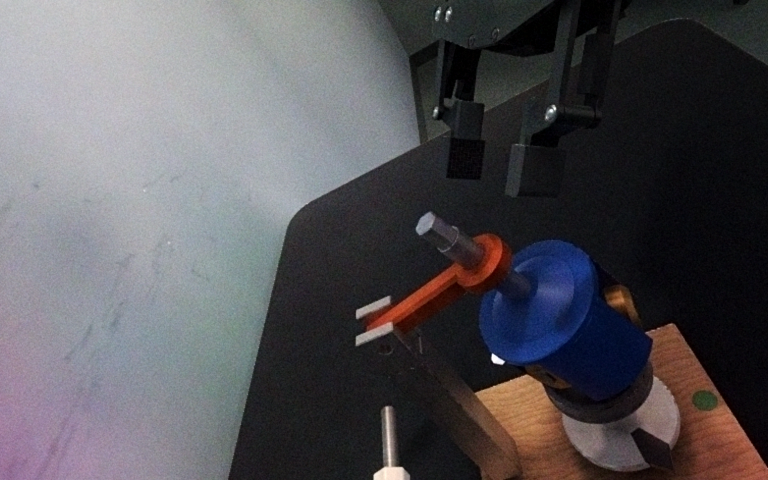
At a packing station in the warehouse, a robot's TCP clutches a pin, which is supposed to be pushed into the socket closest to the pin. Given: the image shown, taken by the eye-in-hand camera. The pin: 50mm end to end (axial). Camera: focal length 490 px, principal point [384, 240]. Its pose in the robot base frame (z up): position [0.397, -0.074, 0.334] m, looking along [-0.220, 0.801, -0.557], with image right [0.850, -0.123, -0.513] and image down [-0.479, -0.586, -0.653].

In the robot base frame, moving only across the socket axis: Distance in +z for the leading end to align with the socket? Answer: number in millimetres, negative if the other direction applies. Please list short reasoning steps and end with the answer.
Move right ≈ -0.4 mm, along [0.87, -0.09, -0.49]
Move away from the camera ≈ -7.5 mm, along [-0.49, 0.05, -0.87]
z: -0.4 × -0.49 + -7.5 × -0.87 = 6.7 mm
Final answer: 6.7
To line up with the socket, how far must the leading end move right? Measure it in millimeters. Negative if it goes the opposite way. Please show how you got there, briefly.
Leading end at [388, 408], socket at [384, 349]
Gap along the axis ≈ 25.6 mm
Pushed straight in, it lands at [386, 359]
Its miss has a component of 0.8 px right
Scale that way ≈ 2.13 px/mm
Offset = 0.8 / 2.13 = 0.4 mm
Final answer: -0.4
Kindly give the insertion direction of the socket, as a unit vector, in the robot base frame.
[0.11, 0.99, 0.00]
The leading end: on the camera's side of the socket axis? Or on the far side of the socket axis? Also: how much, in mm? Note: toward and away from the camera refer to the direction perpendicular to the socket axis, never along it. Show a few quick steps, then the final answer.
Leading end at [388, 408], socket at [384, 349]
Gap along the axis ≈ 25.6 mm
Pushed straight in, it lands at [386, 359]
Its miss has a component of 9.9 px away from the camera
Scale that way ≈ 1.33 px/mm
Offset = 9.9 / 1.33 = 7.4 mm
Final answer: 7.4 mm to the far side
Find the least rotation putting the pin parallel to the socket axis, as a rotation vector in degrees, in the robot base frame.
[-1, 0, 0]
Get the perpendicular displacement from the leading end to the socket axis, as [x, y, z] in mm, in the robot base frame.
[3.3, -0.4, 6.7]
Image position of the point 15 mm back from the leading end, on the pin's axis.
[389, 441]
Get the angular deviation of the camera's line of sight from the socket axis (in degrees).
52
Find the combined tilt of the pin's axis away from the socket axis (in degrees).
1
